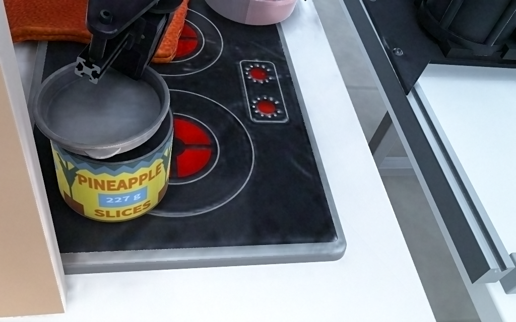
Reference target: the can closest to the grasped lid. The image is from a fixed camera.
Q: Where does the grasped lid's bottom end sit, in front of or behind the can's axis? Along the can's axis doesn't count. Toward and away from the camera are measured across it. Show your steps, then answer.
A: Bottom at [105, 112], can at [112, 117]
Gap along the axis ≈ 7.2 mm
Pushed straight in, it lands at [106, 122]
Its miss has a component of 4.5 px toward the viewer
Scale that way ≈ 1.41 px/mm
Offset = 4.5 / 1.41 = 3.2 mm
Final answer: In front

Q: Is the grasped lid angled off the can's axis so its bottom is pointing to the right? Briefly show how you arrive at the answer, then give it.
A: Bottom at [105, 112]
10 mm back along its center line: [102, 97]
If it were straight, that would be at [104, 98]
The difference has a component of 2.5 px to the left
At about 2.15 px/mm, that's 2.5 / 2.15 = 1.2 mm
Its back end leans asin(1.2 / 10) = 7° that way, so its bottom points to the right
Final answer: Yes

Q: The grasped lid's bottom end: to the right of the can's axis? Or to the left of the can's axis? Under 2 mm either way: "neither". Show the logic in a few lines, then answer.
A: Bottom at [105, 112], can at [112, 117]
Gap along the axis ≈ 7.2 mm
Pushed straight in, it lands at [106, 122]
Its miss has a component of 7.0 px to the left
Scale that way ≈ 2.03 px/mm
Offset = 7.0 / 2.03 = 3.4 mm
Final answer: Left
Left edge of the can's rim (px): [51, 118]
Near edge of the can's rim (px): [115, 162]
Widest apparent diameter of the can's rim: 119 px
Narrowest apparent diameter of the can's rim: 82 px
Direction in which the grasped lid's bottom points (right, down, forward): [-0.08, 0.64, 0.77]
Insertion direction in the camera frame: [-0.20, 0.63, 0.75]
